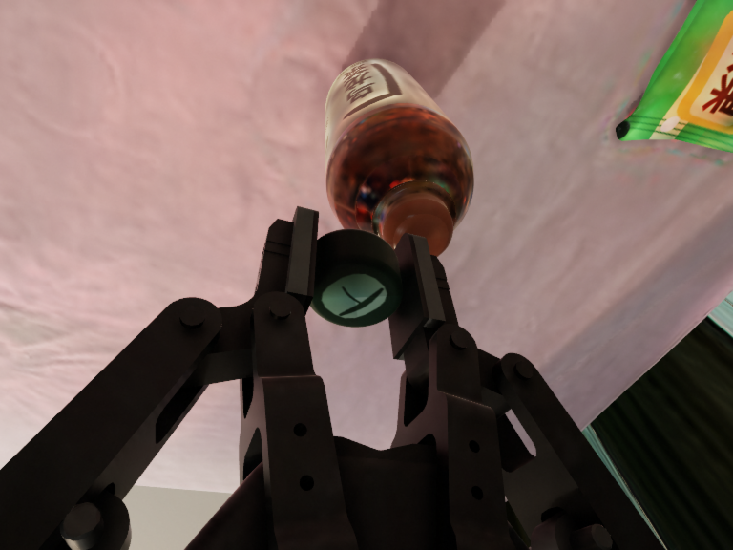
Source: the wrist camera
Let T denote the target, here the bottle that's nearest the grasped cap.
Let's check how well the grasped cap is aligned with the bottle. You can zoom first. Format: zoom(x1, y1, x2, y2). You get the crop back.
zoom(200, 110, 520, 430)
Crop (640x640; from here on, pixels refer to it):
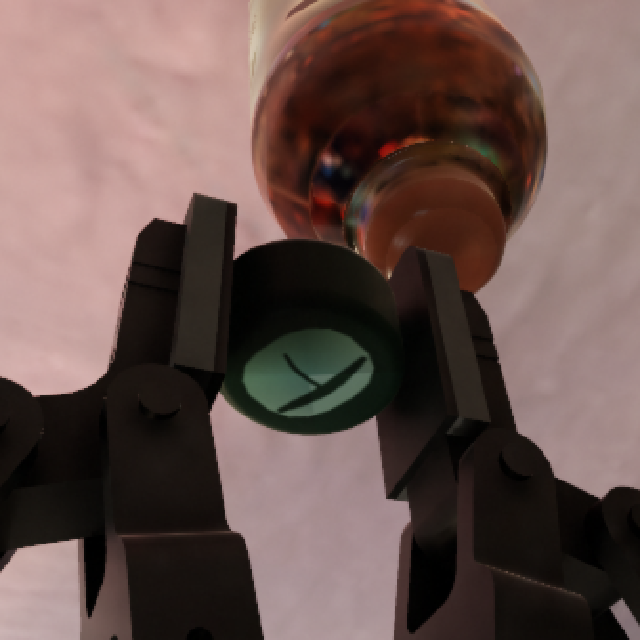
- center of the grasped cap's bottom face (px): (303, 306)
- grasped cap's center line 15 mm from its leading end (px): (307, 371)
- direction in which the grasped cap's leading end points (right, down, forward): [-0.06, -0.68, 0.73]
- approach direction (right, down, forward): [-0.10, -0.57, 0.81]
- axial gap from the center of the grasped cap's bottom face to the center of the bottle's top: 12 mm
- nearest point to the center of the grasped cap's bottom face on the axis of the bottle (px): (458, 297)
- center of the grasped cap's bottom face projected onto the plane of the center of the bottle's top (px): (297, 268)
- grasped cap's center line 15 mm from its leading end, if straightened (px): (310, 361)

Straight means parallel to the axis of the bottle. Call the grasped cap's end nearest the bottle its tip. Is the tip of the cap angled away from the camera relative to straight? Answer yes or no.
no

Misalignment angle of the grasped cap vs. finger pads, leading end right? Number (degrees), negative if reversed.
1
